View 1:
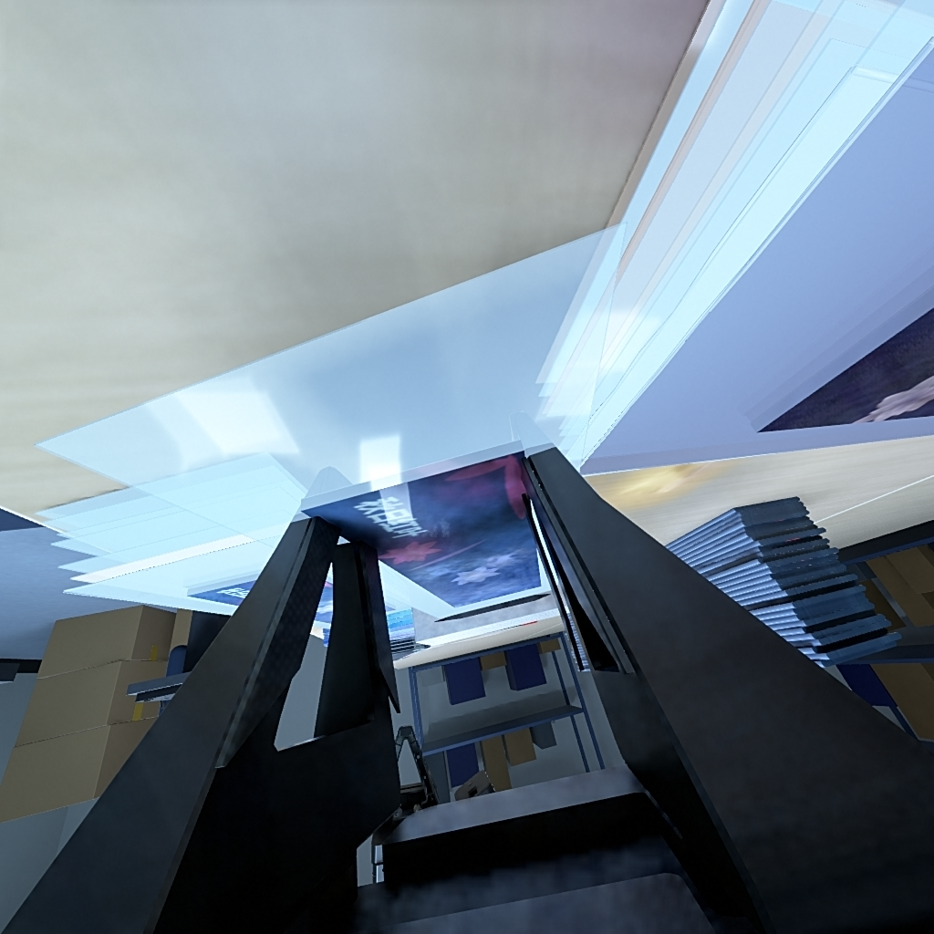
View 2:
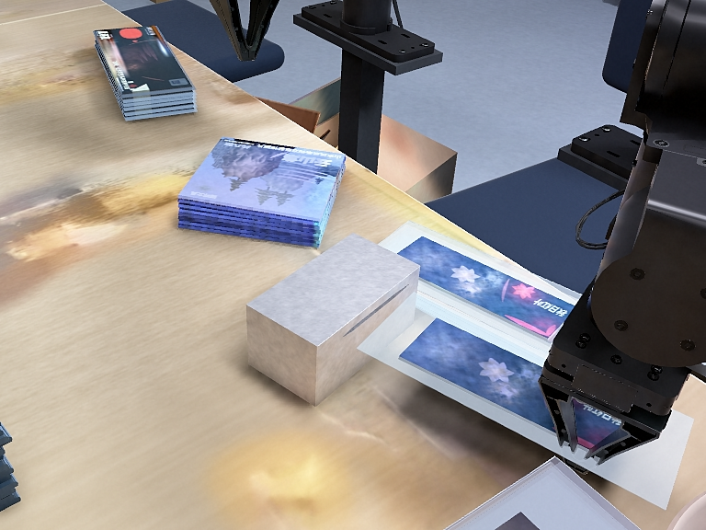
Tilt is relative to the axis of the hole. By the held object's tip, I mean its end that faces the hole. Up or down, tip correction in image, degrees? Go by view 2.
Up 2°
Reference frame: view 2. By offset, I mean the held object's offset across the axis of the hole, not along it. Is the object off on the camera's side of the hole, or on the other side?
the camera's side
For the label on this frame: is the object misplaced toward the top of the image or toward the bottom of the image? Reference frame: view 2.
Bottom
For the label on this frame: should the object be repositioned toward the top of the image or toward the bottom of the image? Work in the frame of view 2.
Top
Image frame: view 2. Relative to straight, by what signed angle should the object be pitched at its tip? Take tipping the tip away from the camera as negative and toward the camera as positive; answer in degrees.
-5°
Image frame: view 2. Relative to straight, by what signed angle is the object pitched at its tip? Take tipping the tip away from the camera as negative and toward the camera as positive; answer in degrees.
+5°
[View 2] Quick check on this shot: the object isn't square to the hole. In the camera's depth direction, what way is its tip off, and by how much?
Toward the camera, 5°
